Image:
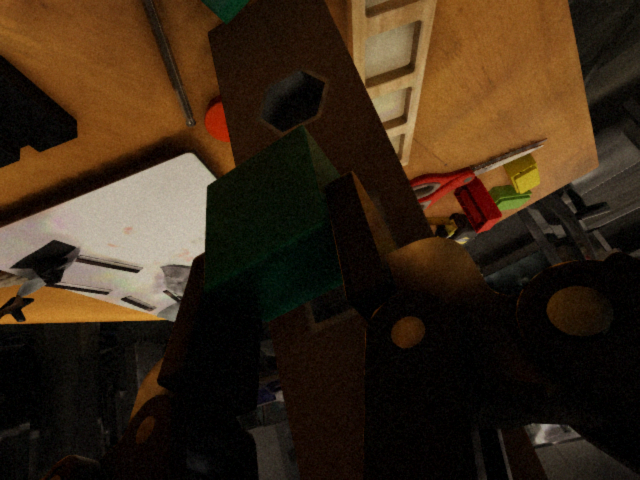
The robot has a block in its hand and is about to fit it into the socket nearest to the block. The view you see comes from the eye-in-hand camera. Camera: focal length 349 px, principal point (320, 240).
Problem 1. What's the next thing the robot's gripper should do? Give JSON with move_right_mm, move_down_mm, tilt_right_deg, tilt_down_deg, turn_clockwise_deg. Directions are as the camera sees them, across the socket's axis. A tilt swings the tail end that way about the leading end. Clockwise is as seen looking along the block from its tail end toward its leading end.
{"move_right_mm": 2.9, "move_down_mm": -3.6, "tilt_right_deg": 9, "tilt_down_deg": 10, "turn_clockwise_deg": 0}

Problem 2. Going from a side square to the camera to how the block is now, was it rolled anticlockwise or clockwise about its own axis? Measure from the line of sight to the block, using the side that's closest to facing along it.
clockwise

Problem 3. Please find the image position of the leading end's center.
(307, 247)

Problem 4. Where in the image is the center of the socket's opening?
(344, 258)

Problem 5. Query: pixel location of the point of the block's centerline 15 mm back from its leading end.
(276, 221)

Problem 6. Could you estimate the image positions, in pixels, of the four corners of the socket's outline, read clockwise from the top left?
(291, 233), (371, 198), (407, 289), (315, 323)

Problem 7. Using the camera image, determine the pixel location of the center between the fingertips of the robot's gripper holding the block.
(290, 233)

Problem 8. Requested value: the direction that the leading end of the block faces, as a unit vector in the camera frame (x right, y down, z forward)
[0.49, 0.45, 0.75]

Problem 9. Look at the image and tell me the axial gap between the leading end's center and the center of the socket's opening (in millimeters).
25.7

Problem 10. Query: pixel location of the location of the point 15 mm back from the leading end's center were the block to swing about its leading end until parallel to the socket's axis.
(283, 229)

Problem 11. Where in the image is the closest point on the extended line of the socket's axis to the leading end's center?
(317, 234)

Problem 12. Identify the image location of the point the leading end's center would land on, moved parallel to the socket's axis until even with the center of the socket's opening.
(336, 269)
